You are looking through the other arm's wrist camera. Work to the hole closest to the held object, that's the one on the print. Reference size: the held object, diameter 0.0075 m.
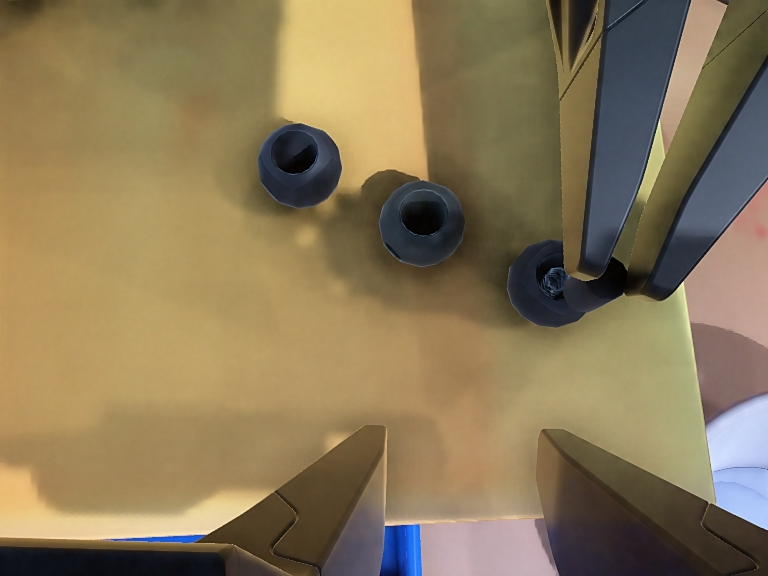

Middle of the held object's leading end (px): (582, 292)
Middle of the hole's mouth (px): (561, 276)
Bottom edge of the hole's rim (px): (562, 299)
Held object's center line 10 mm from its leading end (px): (601, 280)
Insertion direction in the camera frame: [0.01, 0.19, 0.98]
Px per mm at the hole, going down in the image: 5.1
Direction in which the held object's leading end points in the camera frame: [0.00, 0.22, 0.98]
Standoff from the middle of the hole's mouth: 2.6 mm
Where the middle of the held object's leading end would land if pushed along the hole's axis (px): (578, 295)
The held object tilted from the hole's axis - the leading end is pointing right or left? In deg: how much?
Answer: Left, 0.7°
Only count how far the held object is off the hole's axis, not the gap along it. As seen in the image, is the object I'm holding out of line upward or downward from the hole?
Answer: downward
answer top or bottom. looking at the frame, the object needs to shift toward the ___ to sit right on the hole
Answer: top
